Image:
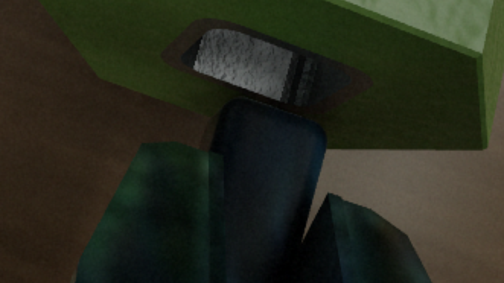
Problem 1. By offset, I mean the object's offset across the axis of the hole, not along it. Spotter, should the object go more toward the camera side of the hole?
Yes
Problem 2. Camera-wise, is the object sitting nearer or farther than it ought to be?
farther
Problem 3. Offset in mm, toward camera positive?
-12.7 mm
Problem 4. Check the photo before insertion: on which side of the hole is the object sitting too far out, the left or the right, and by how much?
The right, 2.6 mm
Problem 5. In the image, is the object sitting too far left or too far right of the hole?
Right
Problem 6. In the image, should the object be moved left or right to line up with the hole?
Left
